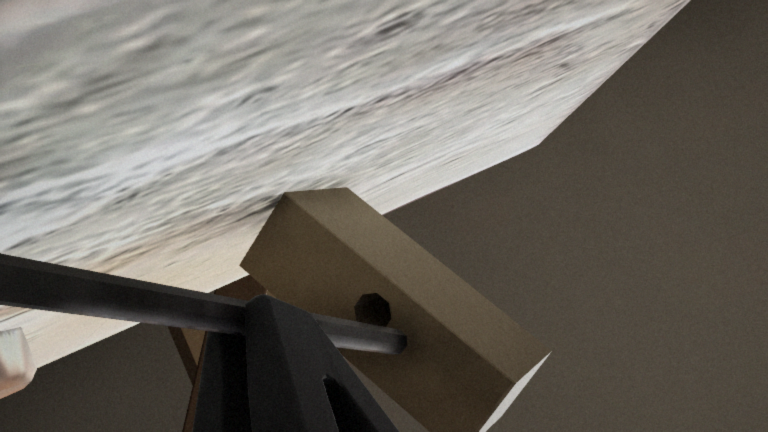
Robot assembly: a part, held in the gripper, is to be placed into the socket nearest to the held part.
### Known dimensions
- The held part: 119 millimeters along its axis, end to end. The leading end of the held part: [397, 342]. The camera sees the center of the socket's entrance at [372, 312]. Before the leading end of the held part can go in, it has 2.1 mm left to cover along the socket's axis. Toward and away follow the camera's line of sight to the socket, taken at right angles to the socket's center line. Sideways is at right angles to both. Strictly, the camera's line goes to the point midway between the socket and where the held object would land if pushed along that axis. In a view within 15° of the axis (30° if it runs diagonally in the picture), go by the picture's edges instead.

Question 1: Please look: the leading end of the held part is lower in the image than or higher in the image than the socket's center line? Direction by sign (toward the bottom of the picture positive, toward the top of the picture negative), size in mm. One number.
8
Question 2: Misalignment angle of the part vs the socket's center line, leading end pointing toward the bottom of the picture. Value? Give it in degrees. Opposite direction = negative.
14
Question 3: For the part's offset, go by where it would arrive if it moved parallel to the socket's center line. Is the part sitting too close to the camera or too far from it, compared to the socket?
Too close
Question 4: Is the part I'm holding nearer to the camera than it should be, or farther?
It's nearer than it should be.
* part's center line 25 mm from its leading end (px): [343, 333]
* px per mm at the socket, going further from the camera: 4.2
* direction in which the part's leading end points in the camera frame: [0.41, 0.19, 0.89]
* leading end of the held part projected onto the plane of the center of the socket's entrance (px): [400, 340]
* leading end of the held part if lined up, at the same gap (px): [368, 314]
